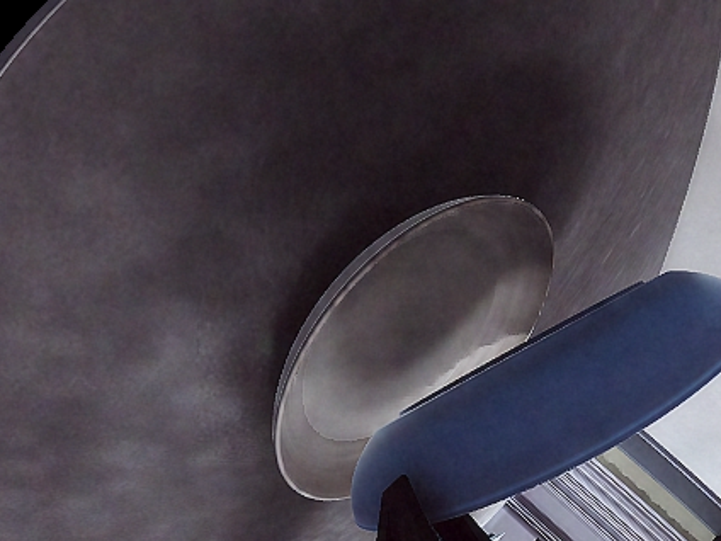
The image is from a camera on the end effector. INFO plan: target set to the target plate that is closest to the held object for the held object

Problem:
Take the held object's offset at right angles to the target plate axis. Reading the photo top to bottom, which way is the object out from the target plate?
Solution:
Toward the top
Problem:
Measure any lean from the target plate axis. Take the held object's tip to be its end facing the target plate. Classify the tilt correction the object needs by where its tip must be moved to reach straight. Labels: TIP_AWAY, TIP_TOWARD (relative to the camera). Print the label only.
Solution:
TIP_AWAY
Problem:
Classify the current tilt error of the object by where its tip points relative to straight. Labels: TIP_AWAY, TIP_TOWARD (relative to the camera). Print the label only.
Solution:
TIP_TOWARD
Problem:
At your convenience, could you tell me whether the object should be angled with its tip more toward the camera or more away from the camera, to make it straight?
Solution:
Away
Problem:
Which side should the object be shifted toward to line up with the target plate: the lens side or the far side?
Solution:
the far side
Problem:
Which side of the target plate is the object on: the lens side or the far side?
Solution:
the lens side
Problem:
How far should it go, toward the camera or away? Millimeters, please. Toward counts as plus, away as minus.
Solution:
-26.9 mm
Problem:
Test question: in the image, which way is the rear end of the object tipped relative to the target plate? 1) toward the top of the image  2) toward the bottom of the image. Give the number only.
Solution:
2
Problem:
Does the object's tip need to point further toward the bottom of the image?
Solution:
Yes
